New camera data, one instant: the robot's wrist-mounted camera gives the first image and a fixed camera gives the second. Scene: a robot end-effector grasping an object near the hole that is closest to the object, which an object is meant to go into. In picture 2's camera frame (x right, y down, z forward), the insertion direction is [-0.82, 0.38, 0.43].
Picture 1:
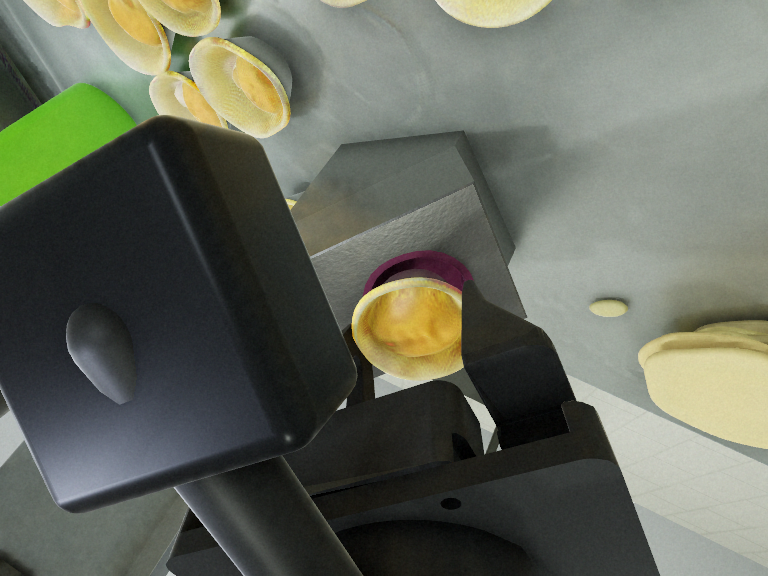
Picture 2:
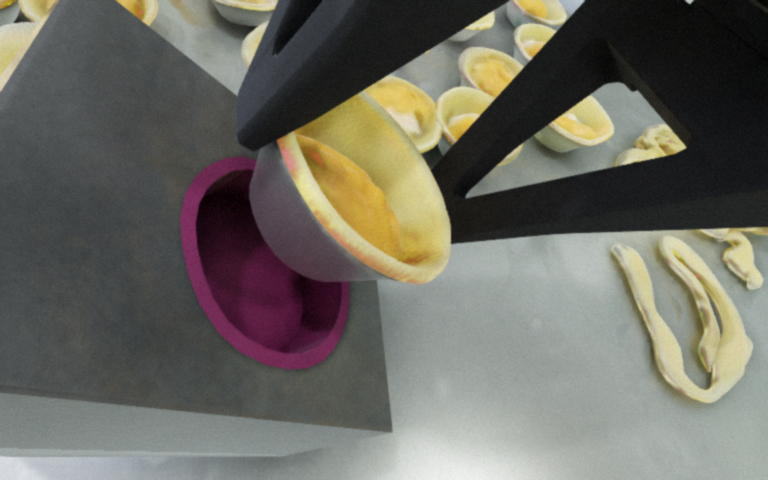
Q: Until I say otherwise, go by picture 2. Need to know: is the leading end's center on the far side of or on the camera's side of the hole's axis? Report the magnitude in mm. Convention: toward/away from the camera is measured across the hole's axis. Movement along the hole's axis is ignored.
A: far side, 4.7 mm
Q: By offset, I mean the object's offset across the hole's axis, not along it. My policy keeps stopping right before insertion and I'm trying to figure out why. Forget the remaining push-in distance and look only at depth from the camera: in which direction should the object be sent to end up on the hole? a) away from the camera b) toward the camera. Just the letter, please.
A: b
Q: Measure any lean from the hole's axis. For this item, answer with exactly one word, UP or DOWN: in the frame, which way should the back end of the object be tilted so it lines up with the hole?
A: DOWN
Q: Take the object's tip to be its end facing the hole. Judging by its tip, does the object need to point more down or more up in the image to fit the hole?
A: up
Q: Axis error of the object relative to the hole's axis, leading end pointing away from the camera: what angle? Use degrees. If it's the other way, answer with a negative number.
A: 1
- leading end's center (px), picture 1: [415, 298]
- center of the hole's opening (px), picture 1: [419, 299]
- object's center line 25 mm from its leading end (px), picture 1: [416, 336]
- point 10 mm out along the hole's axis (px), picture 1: [422, 313]
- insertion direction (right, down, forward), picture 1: [-0.08, -0.59, 0.80]
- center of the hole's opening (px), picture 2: [280, 256]
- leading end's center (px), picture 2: [302, 222]
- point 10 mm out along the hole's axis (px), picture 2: [312, 240]
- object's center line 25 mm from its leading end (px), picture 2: [381, 163]
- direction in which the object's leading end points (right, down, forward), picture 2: [-0.75, 0.48, 0.46]
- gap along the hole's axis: 6.8 mm
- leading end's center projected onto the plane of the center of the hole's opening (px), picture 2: [282, 234]
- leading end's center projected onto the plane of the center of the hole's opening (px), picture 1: [413, 289]
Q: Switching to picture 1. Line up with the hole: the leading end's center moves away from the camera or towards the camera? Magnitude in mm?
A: away, 6.4 mm
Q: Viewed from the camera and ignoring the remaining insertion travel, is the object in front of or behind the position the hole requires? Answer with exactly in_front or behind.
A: in_front
